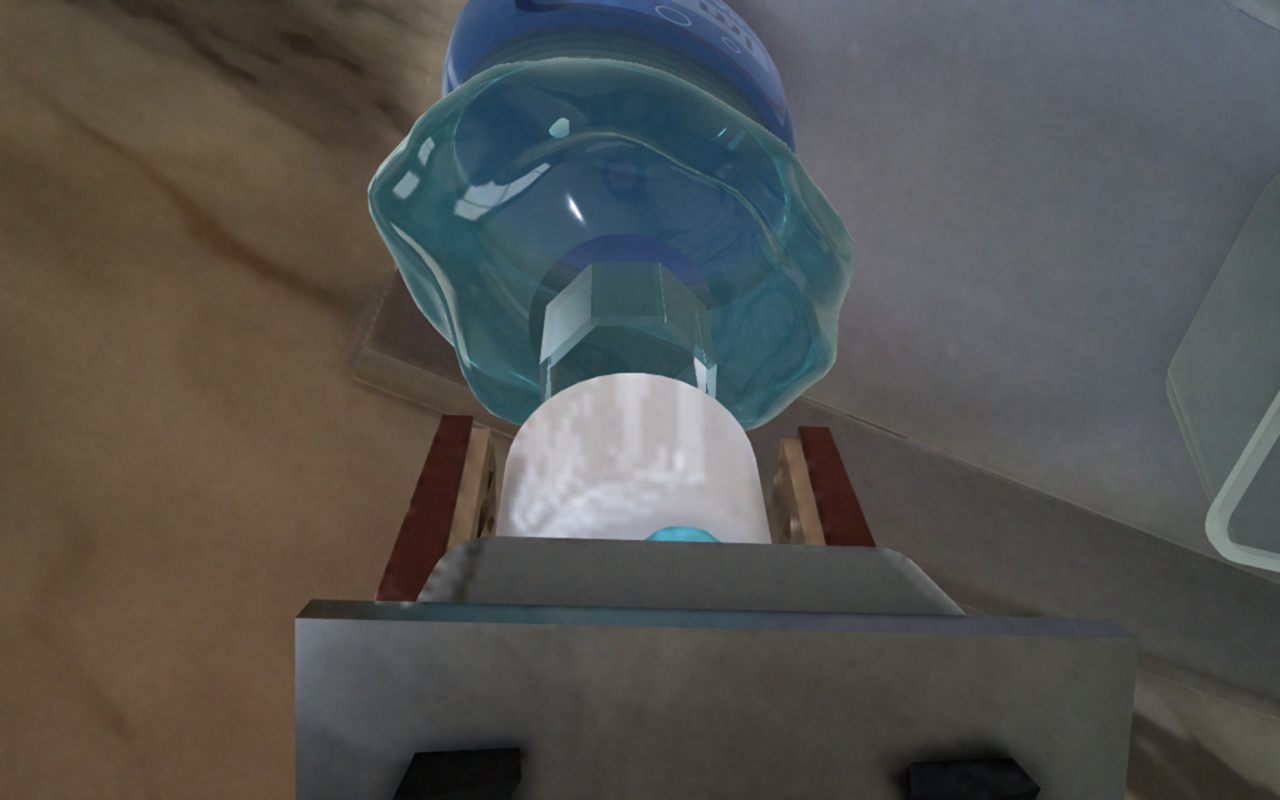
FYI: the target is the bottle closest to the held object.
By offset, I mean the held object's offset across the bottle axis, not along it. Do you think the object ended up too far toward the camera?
No

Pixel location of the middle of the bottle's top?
(628, 396)

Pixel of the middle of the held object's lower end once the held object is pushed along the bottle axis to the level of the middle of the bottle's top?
(628, 410)

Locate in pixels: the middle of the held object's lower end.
(631, 485)

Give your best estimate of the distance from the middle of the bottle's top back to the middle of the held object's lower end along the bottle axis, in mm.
19.4

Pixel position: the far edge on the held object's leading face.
(635, 587)

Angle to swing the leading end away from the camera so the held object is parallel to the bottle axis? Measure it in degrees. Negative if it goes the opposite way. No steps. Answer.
0

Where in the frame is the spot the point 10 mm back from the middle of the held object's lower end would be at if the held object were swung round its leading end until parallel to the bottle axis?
(633, 532)
